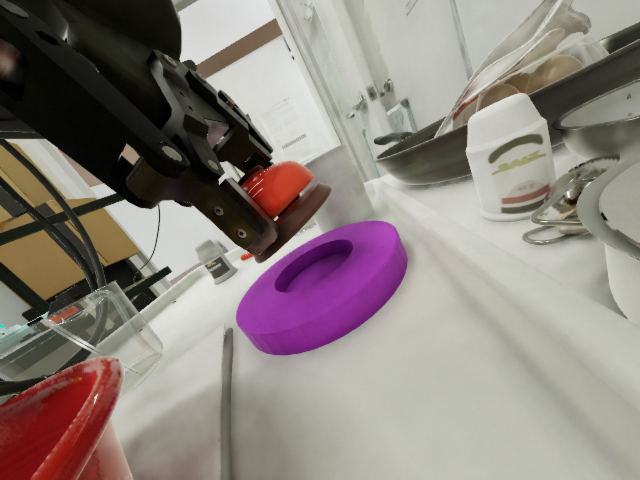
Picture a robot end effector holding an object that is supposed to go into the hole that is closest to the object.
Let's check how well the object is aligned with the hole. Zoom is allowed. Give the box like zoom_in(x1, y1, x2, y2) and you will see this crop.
zoom_in(190, 110, 430, 350)
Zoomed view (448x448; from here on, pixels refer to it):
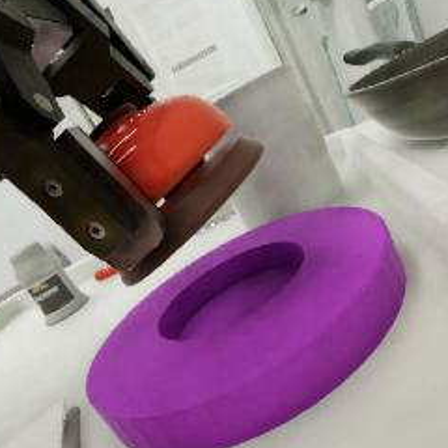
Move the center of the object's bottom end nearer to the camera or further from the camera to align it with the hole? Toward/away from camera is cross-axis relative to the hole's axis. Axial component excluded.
Further
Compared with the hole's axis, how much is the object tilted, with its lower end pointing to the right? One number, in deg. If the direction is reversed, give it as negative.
+16
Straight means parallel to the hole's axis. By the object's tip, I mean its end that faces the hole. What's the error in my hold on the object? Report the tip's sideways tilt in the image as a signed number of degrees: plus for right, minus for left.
16°
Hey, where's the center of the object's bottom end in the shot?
(196, 215)
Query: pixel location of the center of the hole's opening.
(229, 285)
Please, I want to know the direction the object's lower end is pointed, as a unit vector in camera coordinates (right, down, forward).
[0.69, 0.68, 0.25]
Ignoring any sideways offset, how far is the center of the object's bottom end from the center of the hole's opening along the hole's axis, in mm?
38.2 mm
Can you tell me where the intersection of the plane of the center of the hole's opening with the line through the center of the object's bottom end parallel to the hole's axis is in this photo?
(243, 297)
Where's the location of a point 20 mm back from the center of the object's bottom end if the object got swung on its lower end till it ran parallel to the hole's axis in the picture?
(168, 168)
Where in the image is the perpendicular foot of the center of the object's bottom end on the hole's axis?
(186, 212)
